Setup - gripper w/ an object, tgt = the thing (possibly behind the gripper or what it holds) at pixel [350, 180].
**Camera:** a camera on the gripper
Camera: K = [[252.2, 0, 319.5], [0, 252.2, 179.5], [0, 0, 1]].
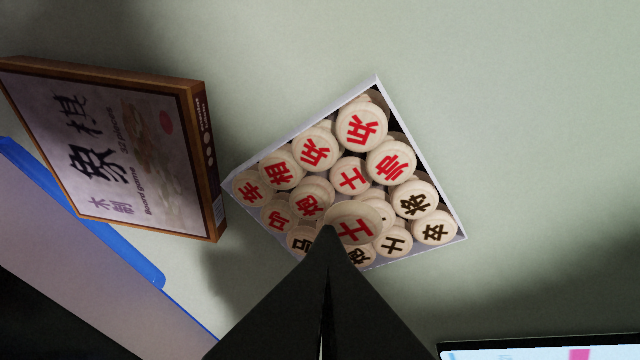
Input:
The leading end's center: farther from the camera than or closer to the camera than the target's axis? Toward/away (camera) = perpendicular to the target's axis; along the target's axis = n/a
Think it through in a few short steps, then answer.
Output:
Leading end at (353, 217), target at (350, 180)
Gap along the axis ≈ 38.3 mm
Pushed straight on, it lands at (355, 173)
Its miss has a component of 6.5 px closer to the camera
Scale that way ≈ 1.41 px/mm
Offset = 6.5 / 1.41 = 4.6 mm
=> closer

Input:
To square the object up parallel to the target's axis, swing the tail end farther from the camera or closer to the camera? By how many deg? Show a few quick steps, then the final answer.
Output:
If it were straight, the object would be seen about 42° from end-on
It's seen about 49° from end-on
Its tail end leans 49 - 42 = 7° farther from the camera, so its leading end points closer to the camera
=> closer, 7 degrees
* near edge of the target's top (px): (351, 161)
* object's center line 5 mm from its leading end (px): (352, 225)
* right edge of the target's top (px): (371, 181)
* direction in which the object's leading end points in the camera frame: [0.14, -0.66, 0.74]
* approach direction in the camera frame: [0.15, -0.55, 0.82]
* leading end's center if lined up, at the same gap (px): (346, 223)
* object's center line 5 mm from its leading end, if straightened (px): (352, 224)
